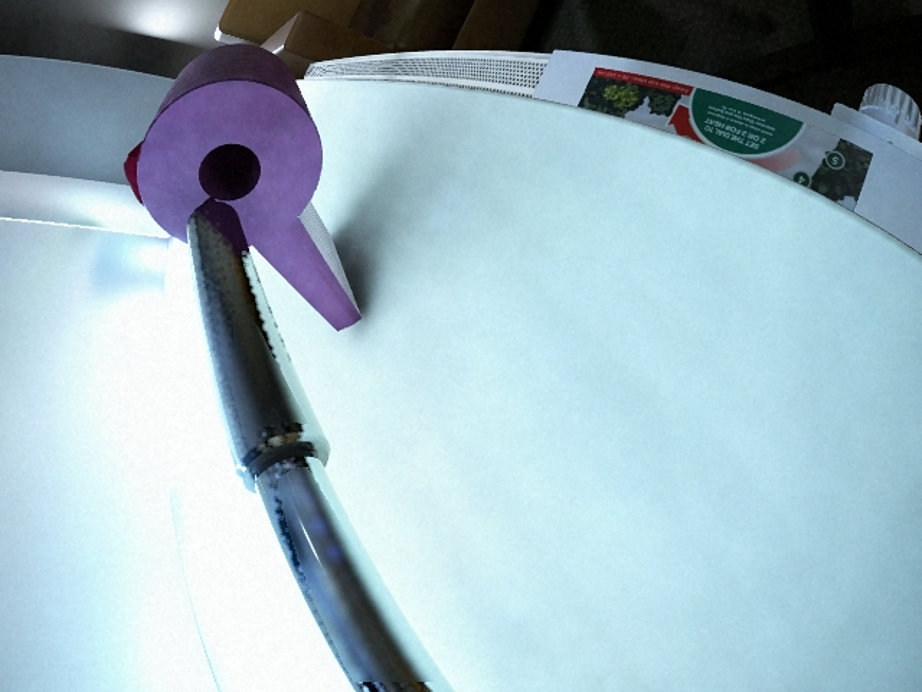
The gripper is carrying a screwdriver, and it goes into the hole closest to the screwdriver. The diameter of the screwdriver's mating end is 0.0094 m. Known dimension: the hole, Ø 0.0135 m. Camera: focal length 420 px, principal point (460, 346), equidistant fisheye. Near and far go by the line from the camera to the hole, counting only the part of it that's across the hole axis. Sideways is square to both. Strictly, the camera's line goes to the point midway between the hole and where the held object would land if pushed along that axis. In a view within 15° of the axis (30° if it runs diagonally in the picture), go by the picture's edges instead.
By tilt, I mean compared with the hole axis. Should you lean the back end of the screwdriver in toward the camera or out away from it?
away
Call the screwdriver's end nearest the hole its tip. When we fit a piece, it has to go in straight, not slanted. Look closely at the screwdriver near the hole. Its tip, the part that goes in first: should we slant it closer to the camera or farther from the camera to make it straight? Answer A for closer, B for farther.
A
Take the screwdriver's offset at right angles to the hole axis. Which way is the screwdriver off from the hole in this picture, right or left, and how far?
Left, 4.2 mm
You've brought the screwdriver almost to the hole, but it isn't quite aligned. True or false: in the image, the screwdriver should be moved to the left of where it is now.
False
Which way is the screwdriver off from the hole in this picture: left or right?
left
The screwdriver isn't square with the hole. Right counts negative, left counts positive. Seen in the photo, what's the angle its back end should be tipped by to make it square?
6.0°
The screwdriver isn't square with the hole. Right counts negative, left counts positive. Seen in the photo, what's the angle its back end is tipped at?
-6.0°
